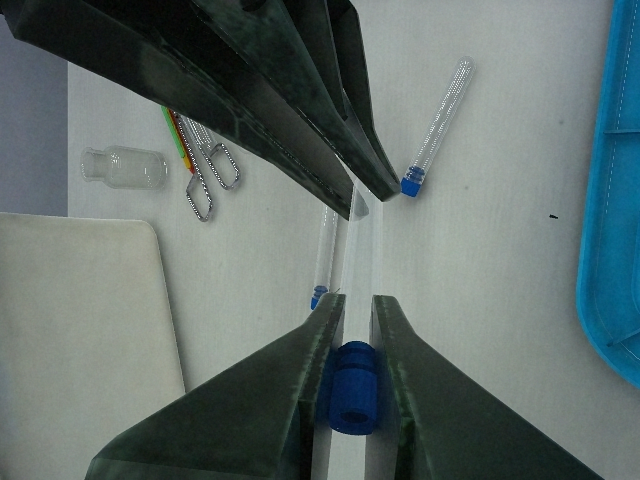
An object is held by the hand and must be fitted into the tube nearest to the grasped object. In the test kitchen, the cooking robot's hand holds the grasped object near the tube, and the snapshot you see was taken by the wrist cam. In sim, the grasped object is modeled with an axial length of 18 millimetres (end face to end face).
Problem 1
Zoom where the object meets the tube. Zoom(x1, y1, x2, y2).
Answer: zoom(280, 300, 450, 470)
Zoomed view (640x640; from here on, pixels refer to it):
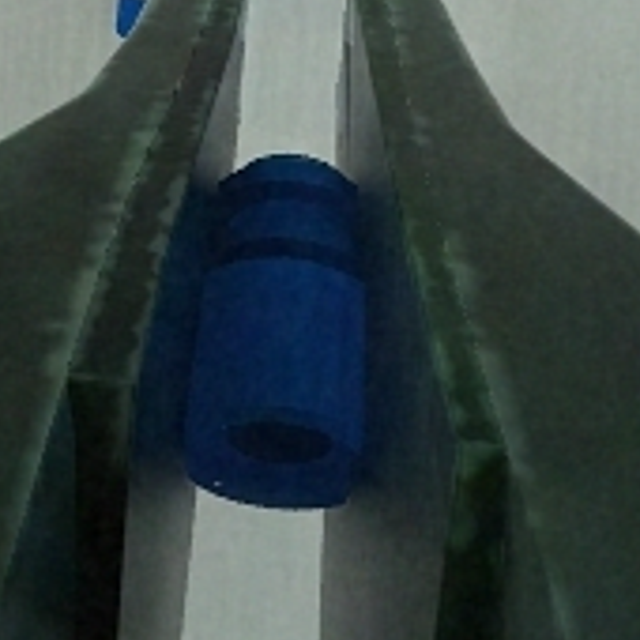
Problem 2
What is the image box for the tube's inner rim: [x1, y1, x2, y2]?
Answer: [223, 26, 372, 130]
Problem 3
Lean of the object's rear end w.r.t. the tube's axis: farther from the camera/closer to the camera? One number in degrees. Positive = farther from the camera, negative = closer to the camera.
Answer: 5
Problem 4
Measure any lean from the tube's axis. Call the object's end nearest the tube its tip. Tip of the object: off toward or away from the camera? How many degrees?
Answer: Toward, 5°
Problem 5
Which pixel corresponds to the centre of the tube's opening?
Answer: [297, 79]
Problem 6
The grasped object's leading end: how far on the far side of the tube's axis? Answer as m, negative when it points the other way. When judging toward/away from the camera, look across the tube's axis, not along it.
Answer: -0.0004
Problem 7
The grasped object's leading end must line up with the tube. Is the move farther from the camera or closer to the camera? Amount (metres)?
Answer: Farther, 0.0004 m
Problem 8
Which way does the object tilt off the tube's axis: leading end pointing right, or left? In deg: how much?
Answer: Left, 1°
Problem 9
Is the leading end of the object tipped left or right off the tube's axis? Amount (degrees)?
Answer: Left, 1°
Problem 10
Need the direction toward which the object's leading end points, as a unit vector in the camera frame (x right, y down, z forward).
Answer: [0.11, -0.65, 0.75]
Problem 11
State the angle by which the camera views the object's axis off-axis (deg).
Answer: 55°
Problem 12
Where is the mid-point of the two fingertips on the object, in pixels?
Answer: [292, 170]
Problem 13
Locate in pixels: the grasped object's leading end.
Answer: [291, 189]
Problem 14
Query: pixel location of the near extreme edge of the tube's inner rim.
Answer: [301, 26]
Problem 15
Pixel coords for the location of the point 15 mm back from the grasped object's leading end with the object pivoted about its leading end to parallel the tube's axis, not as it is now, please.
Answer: [277, 400]
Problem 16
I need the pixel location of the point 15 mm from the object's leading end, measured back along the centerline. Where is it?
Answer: [280, 412]
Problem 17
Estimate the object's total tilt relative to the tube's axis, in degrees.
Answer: 5°
